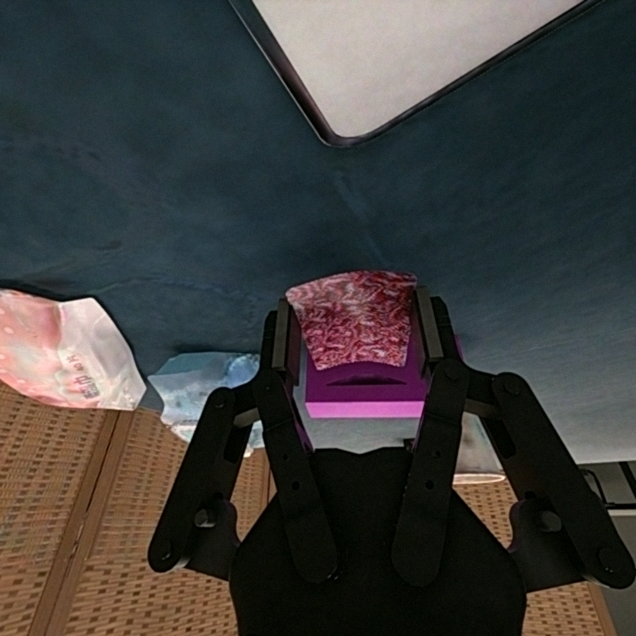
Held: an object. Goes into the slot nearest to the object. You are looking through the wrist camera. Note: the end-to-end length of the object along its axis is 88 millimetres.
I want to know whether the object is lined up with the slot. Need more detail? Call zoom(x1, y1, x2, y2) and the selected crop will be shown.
zoom(250, 240, 440, 430)
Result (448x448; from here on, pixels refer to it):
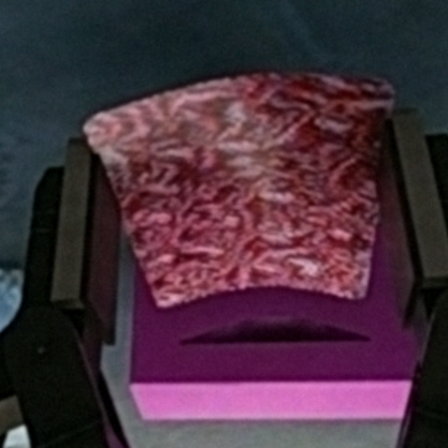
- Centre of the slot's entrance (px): [272, 329]
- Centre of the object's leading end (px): [259, 294]
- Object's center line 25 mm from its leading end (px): [254, 252]
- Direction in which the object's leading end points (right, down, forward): [0.16, 0.54, 0.82]
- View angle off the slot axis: 22°
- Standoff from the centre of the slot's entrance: 31 mm
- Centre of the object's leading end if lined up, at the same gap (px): [275, 286]
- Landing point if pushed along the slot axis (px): [258, 336]
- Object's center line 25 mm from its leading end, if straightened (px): [260, 252]

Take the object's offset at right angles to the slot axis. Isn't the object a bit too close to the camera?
Yes

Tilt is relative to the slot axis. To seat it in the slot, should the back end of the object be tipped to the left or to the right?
right

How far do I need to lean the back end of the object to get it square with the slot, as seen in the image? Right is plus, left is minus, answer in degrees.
4°
